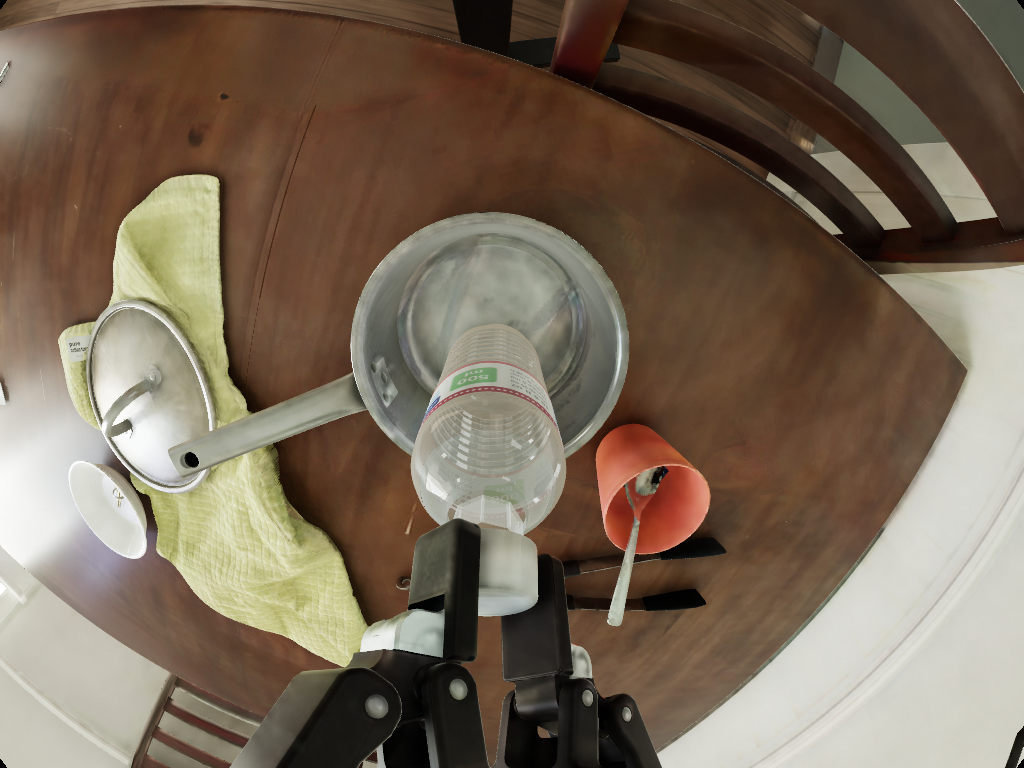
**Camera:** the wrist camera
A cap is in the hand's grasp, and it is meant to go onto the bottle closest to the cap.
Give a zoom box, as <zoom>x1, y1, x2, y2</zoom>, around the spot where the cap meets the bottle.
<zoom>410, 450, 610, 650</zoom>
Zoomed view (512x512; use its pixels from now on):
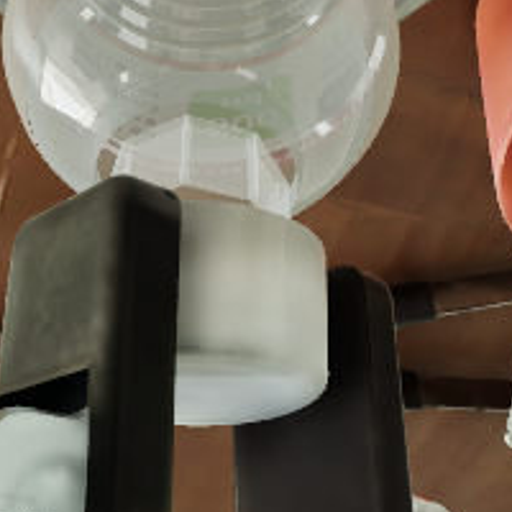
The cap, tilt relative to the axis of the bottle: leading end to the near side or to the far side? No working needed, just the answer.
near side
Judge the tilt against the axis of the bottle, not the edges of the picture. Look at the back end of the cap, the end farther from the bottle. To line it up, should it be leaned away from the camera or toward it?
Toward it
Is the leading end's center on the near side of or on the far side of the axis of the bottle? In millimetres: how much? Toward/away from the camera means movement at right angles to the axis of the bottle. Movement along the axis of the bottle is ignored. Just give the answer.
near side, 7.6 mm
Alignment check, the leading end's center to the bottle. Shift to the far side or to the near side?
far side
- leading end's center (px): (194, 256)
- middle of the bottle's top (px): (193, 251)
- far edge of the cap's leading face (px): (192, 304)
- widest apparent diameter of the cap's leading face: 261 px
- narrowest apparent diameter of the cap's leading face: 106 px
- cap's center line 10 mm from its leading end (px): (193, 336)
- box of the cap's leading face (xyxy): [64, 198, 325, 304]
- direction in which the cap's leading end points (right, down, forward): [-0.01, -0.69, 0.72]
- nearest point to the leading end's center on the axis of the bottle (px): (191, 302)
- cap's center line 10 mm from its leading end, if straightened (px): (192, 317)
